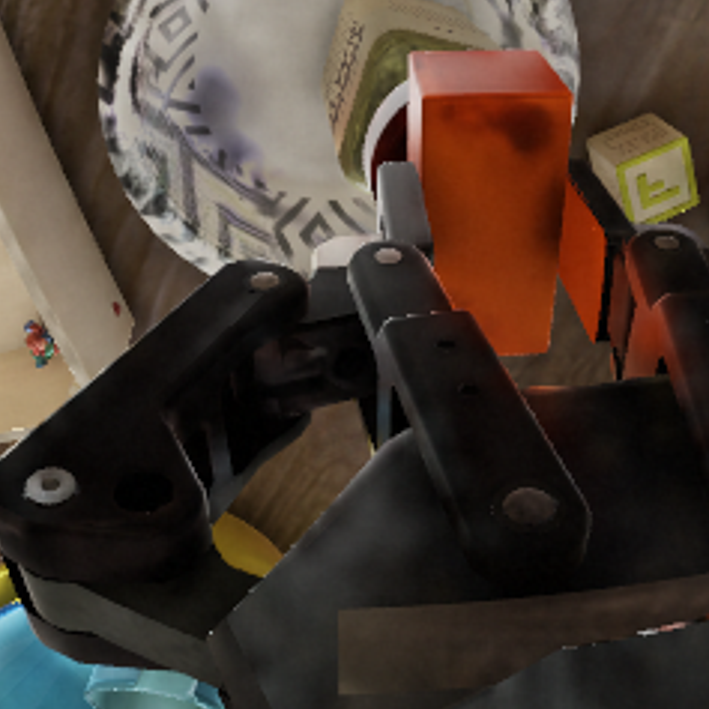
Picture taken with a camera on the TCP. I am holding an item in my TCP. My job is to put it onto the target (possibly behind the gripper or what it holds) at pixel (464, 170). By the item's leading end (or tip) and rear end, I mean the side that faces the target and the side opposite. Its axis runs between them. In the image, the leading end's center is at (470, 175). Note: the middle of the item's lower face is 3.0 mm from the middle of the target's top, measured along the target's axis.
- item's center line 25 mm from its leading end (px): (488, 228)
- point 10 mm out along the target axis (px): (474, 187)
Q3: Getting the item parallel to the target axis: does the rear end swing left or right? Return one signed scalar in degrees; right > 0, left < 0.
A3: 5
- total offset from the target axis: 1 mm
